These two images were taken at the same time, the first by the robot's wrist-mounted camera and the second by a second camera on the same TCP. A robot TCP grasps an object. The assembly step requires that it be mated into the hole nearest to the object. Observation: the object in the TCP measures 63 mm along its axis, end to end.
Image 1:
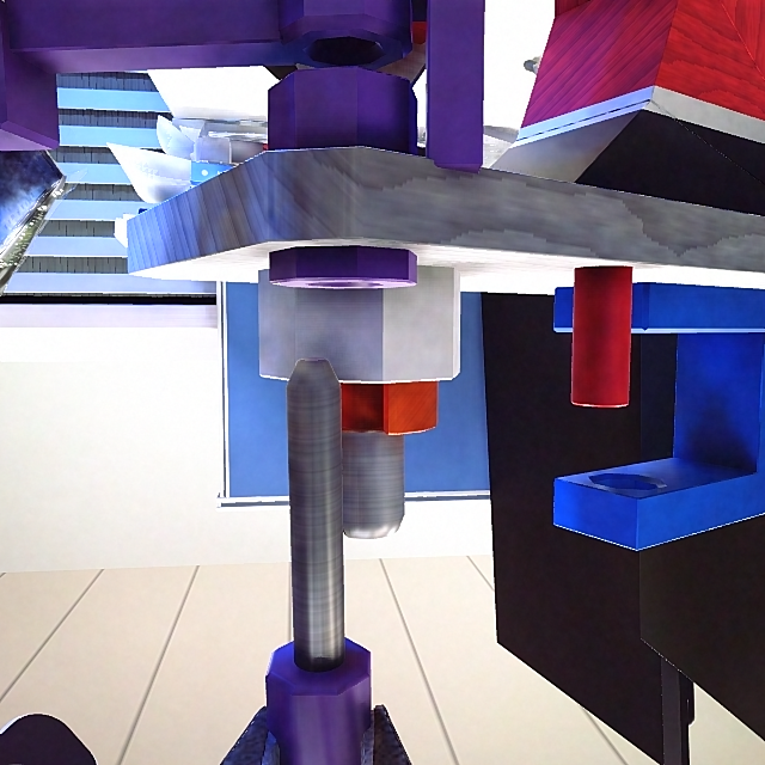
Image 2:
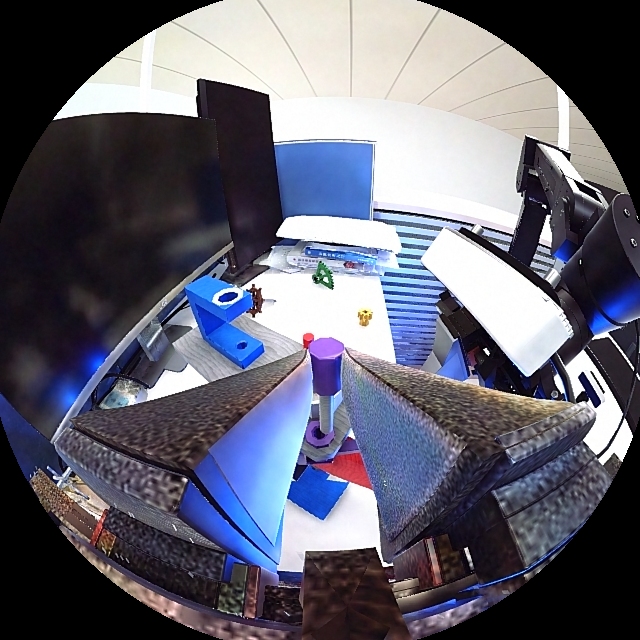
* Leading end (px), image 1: [312, 358]
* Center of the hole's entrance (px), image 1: [344, 284]
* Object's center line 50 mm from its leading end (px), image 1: [320, 714]
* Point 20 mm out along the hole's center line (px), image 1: [345, 435]
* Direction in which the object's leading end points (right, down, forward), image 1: [0.00, -0.99, -0.17]
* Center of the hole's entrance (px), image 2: [319, 432]
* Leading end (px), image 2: [326, 431]
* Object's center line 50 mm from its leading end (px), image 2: [326, 371]
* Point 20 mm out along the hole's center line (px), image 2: [319, 417]
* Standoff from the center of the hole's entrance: 9.6 mm
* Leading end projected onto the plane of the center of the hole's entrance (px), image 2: [326, 437]
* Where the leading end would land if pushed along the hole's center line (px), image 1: [312, 282]
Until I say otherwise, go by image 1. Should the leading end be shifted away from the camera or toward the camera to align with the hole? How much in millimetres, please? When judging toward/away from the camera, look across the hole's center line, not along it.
Away, 3.4 mm
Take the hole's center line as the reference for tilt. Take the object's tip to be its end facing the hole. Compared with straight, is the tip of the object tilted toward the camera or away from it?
The tip is tilted 5° toward the camera.
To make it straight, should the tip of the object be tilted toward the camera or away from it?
The tip should be tilted 5° away from the camera.
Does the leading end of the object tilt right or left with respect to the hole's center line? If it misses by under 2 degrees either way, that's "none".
none
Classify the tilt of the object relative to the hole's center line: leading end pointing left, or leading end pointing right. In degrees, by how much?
Left, 1 degree
